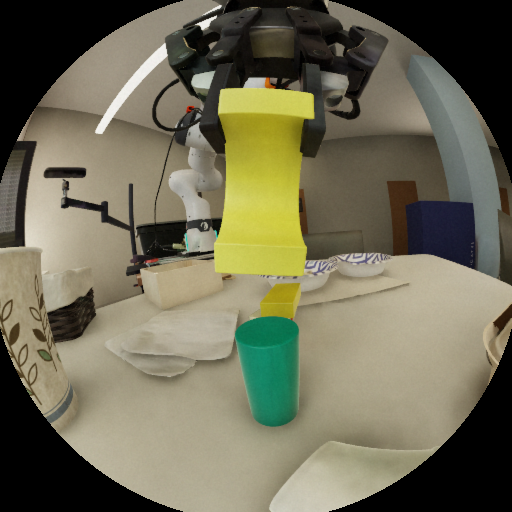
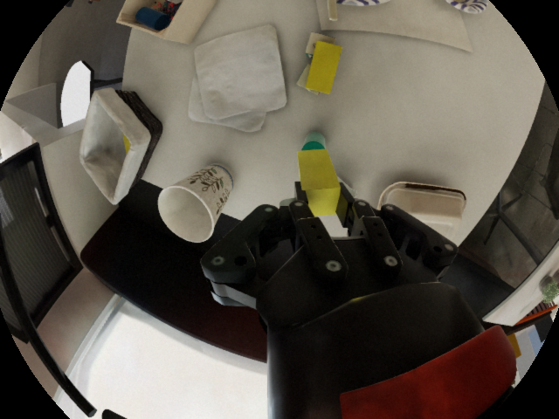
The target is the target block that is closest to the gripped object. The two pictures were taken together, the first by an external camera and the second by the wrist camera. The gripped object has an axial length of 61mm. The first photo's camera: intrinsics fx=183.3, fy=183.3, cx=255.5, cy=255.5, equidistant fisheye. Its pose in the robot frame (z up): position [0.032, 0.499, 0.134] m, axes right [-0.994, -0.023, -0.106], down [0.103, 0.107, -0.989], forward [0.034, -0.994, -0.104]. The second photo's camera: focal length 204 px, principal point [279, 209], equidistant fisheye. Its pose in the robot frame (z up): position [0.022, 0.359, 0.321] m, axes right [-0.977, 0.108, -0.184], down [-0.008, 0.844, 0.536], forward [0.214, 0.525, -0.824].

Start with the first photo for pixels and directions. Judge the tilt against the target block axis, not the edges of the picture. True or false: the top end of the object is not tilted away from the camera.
True
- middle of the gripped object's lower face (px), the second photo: [312, 162]
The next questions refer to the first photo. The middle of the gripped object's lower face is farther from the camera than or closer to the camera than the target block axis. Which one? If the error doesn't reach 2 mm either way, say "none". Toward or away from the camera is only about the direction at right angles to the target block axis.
none
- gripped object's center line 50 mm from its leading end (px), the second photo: [319, 194]
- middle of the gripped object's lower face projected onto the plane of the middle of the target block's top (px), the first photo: [266, 329]
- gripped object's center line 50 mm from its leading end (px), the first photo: [264, 131]
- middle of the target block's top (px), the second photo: [313, 153]
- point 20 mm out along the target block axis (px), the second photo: [312, 158]
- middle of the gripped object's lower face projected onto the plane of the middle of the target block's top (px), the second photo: [313, 153]
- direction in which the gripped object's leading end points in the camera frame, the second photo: [0.01, -0.70, 0.71]
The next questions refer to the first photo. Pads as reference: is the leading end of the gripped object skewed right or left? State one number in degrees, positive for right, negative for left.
1
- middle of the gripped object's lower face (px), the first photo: [259, 260]
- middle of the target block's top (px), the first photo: [266, 329]
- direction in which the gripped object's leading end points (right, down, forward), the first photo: [-0.04, 0.95, 0.32]
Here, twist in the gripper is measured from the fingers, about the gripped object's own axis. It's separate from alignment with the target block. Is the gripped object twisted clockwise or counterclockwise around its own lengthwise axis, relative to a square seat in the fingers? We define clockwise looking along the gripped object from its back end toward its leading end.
counterclockwise
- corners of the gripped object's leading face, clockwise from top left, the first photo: [228, 248], [290, 250], [303, 277], [214, 273]
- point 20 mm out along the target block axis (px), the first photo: [262, 285]
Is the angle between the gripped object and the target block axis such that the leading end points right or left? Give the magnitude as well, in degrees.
left, 8°
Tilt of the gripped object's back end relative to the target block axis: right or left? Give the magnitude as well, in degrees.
right, 8°
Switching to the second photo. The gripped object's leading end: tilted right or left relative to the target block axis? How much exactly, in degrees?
left, 10°
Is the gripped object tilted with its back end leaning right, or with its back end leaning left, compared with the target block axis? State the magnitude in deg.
right, 10°
